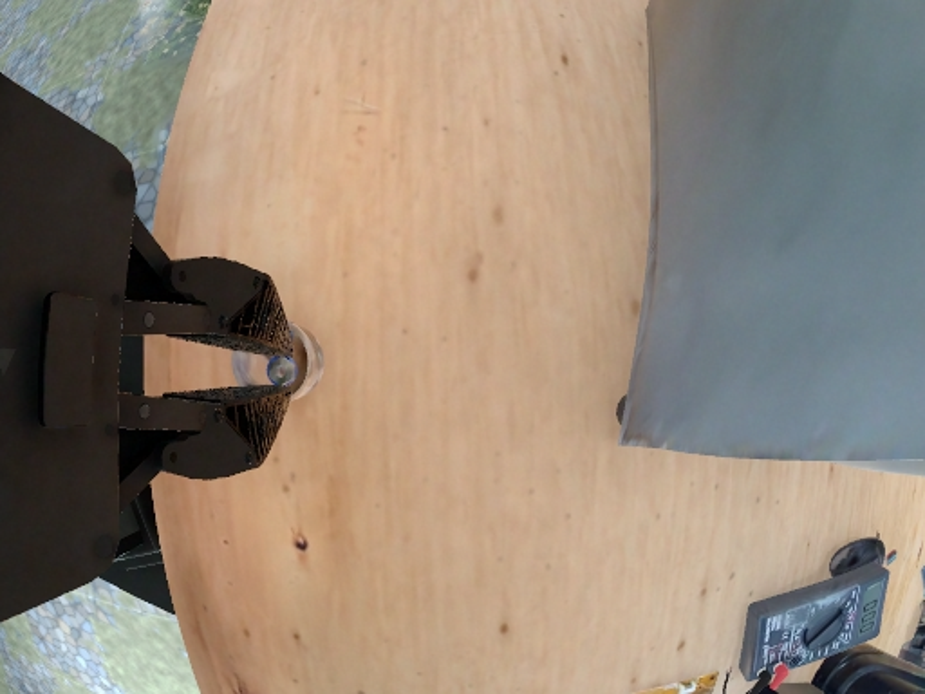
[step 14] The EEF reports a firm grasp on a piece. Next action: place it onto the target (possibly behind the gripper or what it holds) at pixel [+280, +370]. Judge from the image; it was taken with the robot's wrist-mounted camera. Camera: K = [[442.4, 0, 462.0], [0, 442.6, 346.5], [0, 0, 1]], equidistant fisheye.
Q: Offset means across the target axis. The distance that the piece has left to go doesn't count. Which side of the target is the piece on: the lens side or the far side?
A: the lens side
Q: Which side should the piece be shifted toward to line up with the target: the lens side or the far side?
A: the far side
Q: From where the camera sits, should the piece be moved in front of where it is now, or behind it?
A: behind
